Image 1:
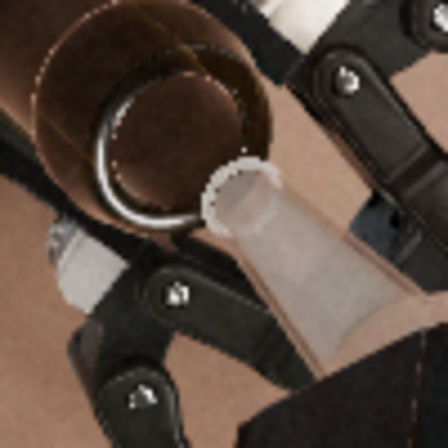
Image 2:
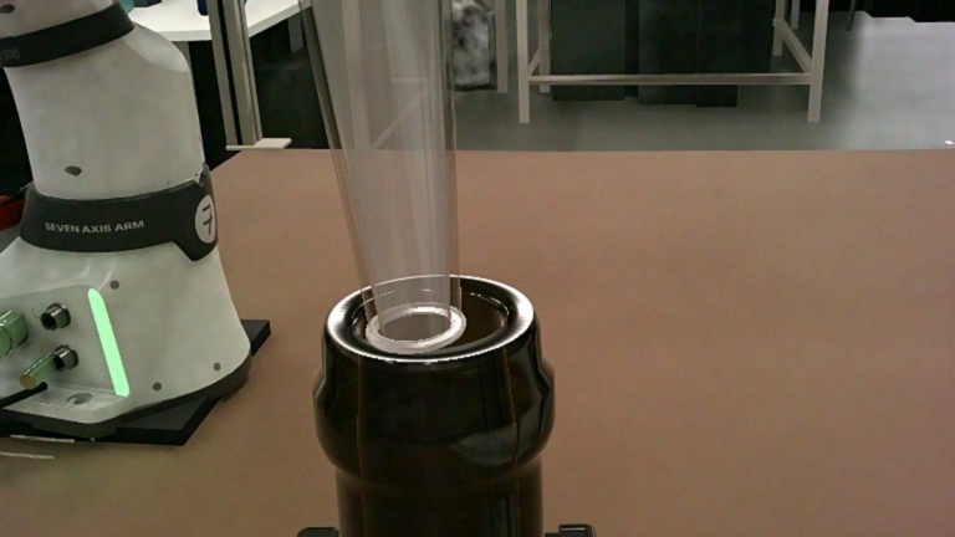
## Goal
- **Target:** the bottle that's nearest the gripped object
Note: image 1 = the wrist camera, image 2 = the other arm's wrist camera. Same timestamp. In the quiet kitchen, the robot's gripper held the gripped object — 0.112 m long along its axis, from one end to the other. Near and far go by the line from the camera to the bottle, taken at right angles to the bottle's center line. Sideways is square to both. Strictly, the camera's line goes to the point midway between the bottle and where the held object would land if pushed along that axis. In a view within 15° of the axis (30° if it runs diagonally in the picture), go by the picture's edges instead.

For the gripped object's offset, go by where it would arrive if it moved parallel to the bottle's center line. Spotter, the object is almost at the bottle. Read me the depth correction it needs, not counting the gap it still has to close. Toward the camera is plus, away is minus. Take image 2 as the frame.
-11 mm
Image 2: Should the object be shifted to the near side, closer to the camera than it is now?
No
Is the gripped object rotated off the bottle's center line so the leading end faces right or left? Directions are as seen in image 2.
right
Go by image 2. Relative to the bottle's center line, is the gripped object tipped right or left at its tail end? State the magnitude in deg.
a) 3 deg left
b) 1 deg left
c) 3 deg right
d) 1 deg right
a
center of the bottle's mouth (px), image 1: (181,144)
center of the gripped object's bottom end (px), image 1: (240,195)
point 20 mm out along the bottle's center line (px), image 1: (242,201)
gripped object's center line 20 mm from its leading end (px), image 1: (302,262)
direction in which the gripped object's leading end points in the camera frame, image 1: [-0.34, -0.48, 0.81]
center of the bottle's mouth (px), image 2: (430,315)
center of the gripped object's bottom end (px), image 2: (416,332)
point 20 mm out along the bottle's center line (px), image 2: (420,170)
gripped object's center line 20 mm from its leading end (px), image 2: (397,176)
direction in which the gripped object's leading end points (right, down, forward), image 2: [0.09, 0.92, 0.39]
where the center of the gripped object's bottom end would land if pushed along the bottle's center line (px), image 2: (418,353)
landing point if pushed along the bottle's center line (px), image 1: (232,188)
